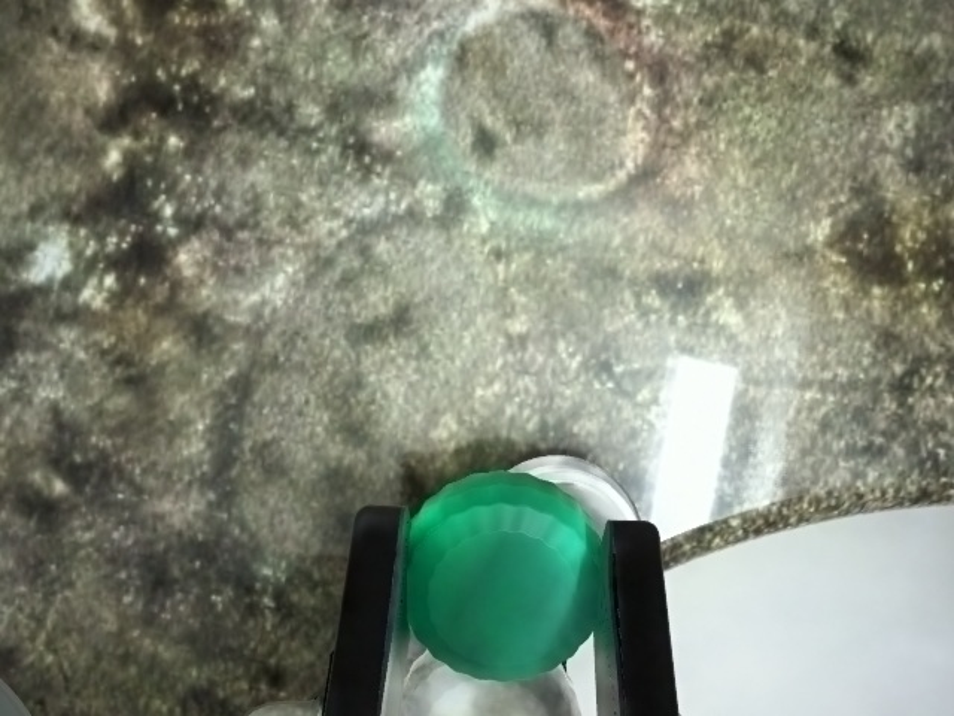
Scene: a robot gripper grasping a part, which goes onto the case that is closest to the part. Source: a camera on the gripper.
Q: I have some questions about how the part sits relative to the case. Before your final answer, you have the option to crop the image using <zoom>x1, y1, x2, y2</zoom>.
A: <zoom>290, 276, 730, 716</zoom>
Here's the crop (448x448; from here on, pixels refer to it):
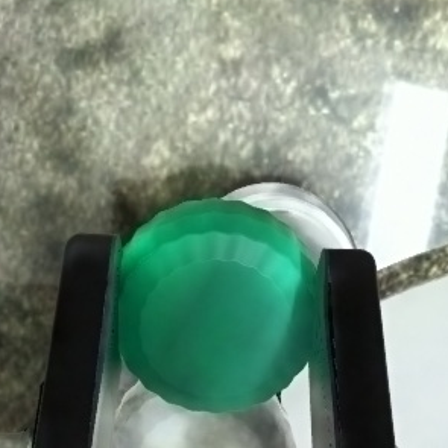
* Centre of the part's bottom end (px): [214, 294]
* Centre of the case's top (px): [276, 281]
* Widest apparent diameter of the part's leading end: 209 px
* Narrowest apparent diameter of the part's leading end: 189 px
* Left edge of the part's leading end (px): [110, 294]
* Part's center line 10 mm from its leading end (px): [216, 329]
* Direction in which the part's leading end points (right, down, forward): [0.01, -0.24, 0.97]
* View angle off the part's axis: 28.1°
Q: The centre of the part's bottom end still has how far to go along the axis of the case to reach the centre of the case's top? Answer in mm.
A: Unclear when looking along the axis: probably 0 to 11 mm. A side view would settle it.
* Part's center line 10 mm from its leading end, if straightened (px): [216, 312]
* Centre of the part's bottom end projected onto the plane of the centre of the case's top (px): [213, 283]
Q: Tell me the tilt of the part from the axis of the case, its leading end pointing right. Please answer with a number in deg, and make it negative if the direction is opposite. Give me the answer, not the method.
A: 0.0
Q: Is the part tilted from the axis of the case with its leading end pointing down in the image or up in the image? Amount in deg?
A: Up, 13.7°
